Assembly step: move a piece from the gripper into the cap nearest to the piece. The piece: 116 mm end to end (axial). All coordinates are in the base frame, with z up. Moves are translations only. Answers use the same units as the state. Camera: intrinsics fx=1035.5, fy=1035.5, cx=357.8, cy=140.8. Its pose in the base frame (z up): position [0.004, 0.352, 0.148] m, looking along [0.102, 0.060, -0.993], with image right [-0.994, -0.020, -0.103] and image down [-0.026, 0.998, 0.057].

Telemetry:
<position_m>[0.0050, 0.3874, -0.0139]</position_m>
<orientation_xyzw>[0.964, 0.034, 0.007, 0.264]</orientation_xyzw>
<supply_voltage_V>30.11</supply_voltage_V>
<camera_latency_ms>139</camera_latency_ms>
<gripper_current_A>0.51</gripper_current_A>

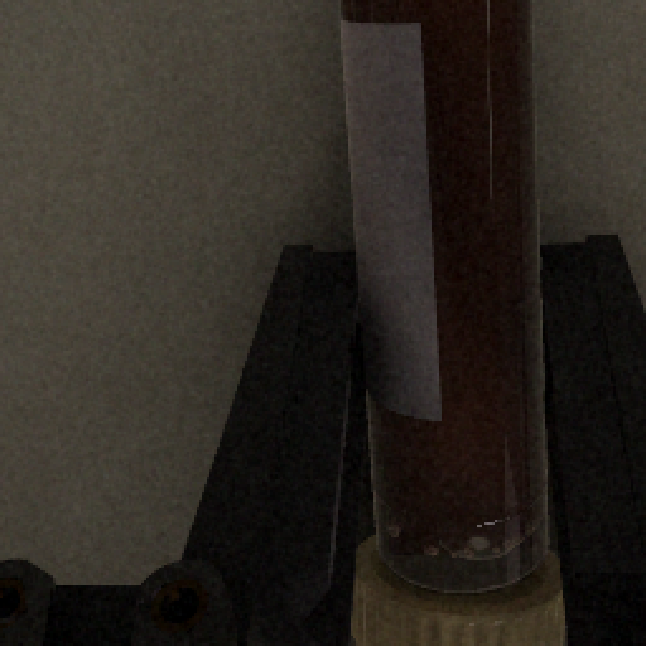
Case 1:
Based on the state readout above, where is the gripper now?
[0.0050, 0.3874, -0.0139]

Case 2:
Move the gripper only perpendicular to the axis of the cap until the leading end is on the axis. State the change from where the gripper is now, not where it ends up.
[0.0005, 0.0000, 0.0000]
